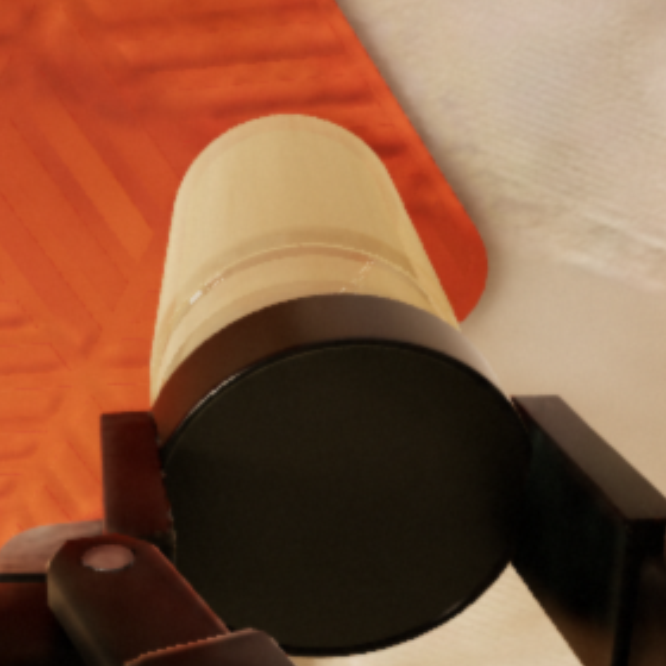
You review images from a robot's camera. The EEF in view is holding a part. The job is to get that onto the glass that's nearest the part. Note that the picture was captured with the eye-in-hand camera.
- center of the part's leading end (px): [322, 457]
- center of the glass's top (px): [312, 430]
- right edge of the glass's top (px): [479, 410]
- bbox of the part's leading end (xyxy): [138, 292, 506, 601]
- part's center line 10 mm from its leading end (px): [338, 501]
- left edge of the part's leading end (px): [141, 490]
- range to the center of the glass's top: 17.7 cm
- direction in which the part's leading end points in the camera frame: [-0.02, -0.46, 0.89]
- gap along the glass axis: 7.6 mm
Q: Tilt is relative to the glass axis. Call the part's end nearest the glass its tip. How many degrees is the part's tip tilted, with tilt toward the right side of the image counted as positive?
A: -6.2°
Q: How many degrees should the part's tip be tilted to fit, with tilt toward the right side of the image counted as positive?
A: 6.2°
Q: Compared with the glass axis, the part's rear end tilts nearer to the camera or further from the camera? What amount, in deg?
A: further, 7.5°
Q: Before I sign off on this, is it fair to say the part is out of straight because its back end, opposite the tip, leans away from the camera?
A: Yes
